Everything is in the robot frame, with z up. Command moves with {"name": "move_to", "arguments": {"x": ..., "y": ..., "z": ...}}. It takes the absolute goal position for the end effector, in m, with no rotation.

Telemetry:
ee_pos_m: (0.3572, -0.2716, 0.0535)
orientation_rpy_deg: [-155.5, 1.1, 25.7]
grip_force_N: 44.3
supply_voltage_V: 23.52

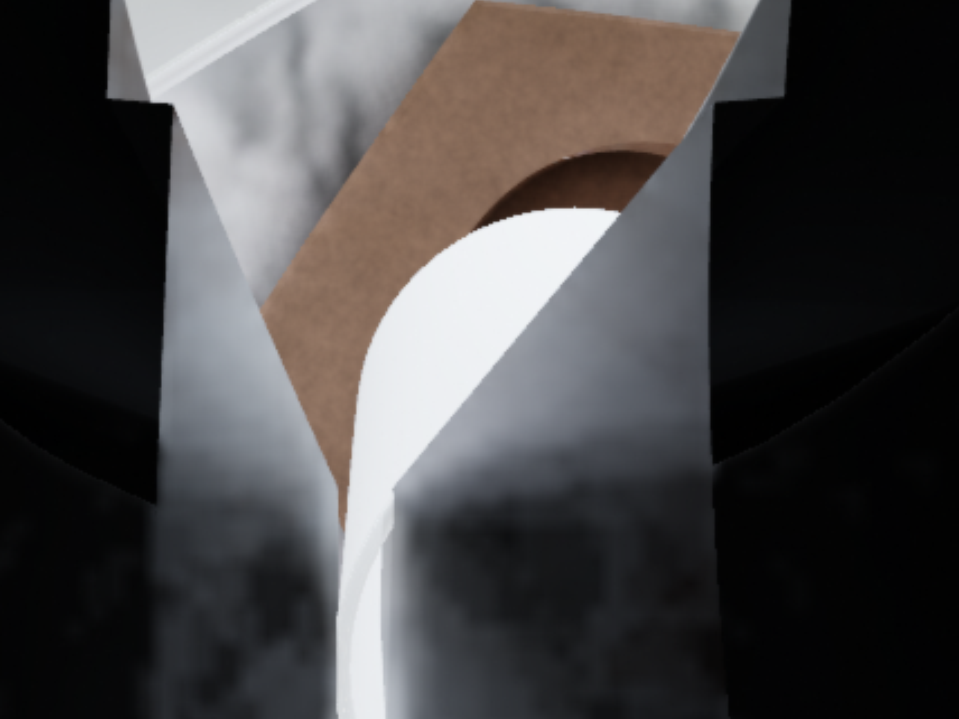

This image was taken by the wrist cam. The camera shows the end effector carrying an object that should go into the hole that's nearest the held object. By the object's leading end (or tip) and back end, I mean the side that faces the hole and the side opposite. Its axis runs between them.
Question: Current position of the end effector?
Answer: (0.3572, -0.2716, 0.0535)

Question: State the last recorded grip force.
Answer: 44.3 N

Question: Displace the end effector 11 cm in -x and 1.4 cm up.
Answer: {"name": "move_to", "arguments": {"x": 0.2472, "y": -0.2716, "z": 0.0675}}
